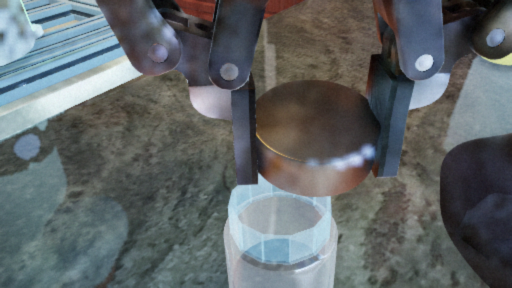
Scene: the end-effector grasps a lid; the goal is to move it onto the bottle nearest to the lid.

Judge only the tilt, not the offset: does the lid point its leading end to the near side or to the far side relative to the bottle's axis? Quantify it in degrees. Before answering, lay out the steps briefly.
If it were straight, the lid would be seen about 56° from end-on
It's seen about 46° from end-on
Its back end leans 56 - 46 = 10° to the near side, so its leading end points to the far side
So: far side, 10°

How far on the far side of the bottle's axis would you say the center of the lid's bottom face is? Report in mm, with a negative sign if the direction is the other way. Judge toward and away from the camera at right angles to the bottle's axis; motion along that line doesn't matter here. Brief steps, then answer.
Leading end at (311, 150), bottle at (279, 200)
Gap along the axis ≈ 15.8 mm
Pushed straight on, it lands at (309, 185)
Its miss has a component of 15.6 px to the far side
Scale that way ≈ 1.78 px/mm
Offset = 15.6 / 1.78 = 8.8 mm
So: 8.8

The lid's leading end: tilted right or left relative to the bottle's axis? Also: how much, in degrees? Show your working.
Leading end at (311, 150)
10 mm back along its center line: (313, 129)
If it were straight, that would be at (312, 126)
The difference has a component of 1.2 px right
At about 3.0 px/mm, that's 1.2 / 3.0 = 0.4 mm
Its back end leans asin(0.4 / 10) = 2° that way, so its leading end points left
So: left, 2°

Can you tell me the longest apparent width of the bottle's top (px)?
103 px

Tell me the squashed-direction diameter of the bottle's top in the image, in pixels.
68 px

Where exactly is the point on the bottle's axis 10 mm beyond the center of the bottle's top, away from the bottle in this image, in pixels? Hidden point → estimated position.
(279, 178)

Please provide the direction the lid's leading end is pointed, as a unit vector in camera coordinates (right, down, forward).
[0.01, 0.72, 0.69]
